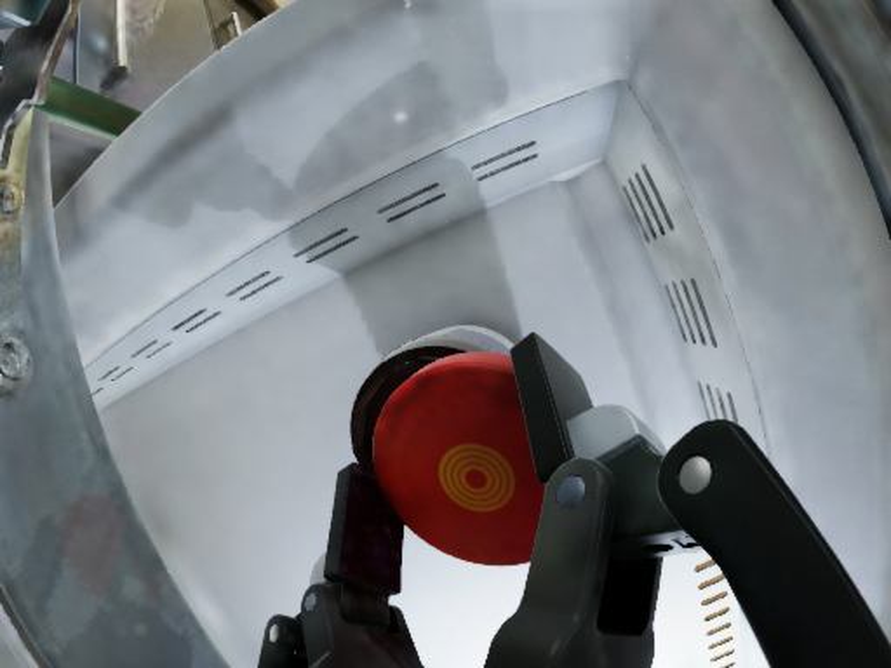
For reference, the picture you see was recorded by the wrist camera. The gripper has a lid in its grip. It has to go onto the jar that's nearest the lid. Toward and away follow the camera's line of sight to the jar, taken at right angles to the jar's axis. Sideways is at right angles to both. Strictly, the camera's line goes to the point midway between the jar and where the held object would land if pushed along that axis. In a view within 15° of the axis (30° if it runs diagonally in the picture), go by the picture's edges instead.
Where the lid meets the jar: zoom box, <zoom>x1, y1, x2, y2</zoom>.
<zoom>330, 138, 860, 668</zoom>
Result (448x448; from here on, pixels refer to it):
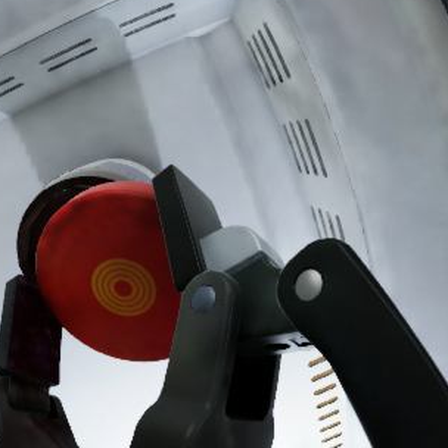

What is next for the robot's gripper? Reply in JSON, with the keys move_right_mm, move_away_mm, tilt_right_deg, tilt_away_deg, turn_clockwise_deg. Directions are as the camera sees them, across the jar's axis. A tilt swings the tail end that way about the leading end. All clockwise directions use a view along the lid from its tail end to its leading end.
{"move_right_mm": -17.2, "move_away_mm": 9.4, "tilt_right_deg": 6, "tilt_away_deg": -12, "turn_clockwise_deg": 0}

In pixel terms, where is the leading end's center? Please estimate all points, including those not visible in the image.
(132, 272)

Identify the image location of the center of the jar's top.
(85, 259)

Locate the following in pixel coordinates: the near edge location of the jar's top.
(115, 193)

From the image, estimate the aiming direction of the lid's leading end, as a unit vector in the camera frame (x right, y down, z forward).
[0.36, -0.21, 0.91]

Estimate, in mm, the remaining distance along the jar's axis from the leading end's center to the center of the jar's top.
15.9 mm

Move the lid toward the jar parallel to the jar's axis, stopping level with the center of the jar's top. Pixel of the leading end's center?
(136, 257)
